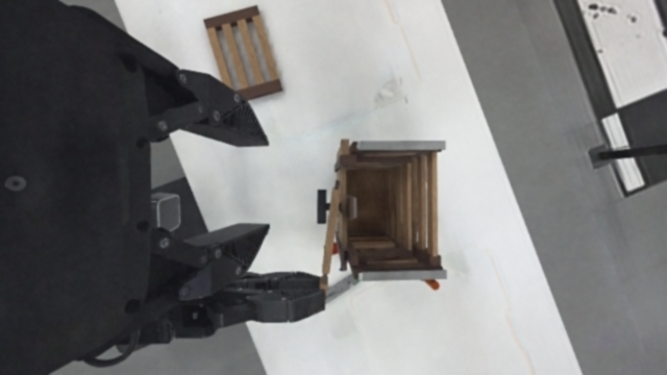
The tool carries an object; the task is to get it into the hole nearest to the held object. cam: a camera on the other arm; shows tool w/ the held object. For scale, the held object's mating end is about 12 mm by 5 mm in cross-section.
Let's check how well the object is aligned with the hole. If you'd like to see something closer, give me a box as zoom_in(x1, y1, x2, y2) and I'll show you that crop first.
zoom_in(280, 120, 390, 230)
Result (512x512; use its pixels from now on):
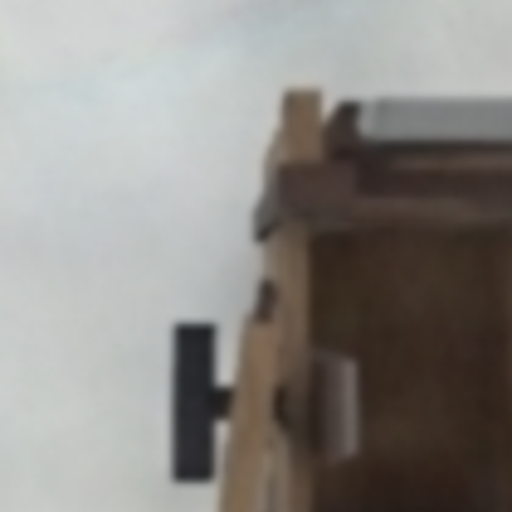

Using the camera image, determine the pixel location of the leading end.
(267, 280)

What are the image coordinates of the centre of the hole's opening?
(302, 213)

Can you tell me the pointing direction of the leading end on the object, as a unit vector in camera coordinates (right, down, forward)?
[0.13, -0.98, -0.13]

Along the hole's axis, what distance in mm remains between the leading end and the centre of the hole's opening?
17.5 mm

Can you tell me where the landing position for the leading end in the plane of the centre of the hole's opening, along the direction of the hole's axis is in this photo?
(266, 210)
